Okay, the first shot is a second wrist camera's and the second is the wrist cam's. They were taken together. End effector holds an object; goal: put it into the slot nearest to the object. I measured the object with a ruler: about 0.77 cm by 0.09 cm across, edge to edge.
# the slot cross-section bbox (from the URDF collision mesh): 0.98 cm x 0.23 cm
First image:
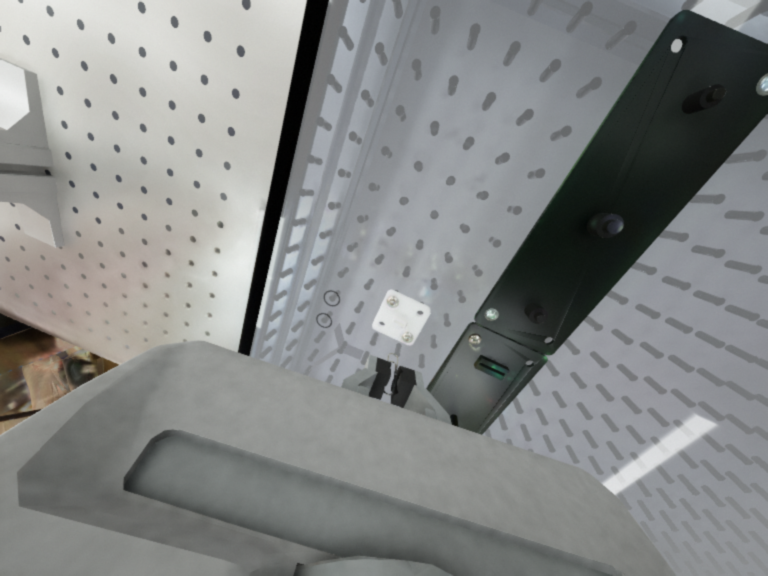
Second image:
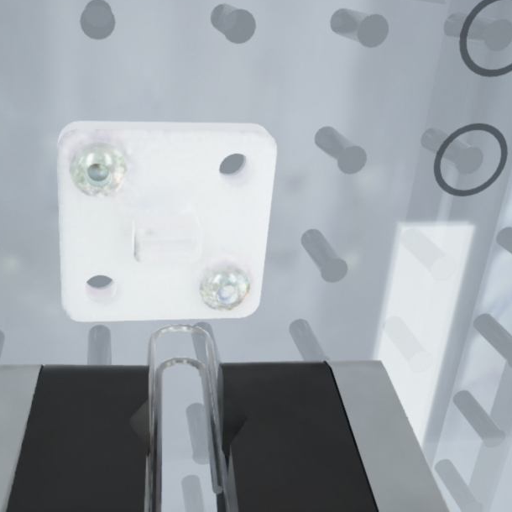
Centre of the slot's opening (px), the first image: (399, 323)
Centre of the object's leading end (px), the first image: (393, 353)
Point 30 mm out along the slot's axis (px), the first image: (394, 343)
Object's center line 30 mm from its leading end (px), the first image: (389, 388)
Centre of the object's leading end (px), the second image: (179, 325)
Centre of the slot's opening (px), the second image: (168, 245)
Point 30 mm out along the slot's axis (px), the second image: (191, 347)
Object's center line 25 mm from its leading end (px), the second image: (185, 467)
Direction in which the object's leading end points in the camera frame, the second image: [-0.02, -0.27, 0.96]
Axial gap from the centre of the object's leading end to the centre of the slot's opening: 33 mm
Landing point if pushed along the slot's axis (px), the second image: (157, 216)
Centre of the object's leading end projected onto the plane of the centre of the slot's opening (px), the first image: (399, 329)
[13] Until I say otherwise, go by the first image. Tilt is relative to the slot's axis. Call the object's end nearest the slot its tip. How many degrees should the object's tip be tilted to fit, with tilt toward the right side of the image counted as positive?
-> 4°
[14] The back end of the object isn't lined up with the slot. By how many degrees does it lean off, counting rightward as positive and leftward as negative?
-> +4°
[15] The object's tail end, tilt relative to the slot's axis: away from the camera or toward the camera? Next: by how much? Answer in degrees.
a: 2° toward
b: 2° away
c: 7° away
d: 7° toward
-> c
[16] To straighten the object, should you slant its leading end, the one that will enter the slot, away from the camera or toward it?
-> away
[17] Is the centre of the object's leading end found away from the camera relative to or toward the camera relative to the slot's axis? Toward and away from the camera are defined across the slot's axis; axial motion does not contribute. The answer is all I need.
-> Away
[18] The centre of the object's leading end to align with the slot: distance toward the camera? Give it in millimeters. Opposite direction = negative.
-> 6
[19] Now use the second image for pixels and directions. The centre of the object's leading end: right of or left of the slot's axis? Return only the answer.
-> Left
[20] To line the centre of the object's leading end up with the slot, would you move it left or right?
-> Right
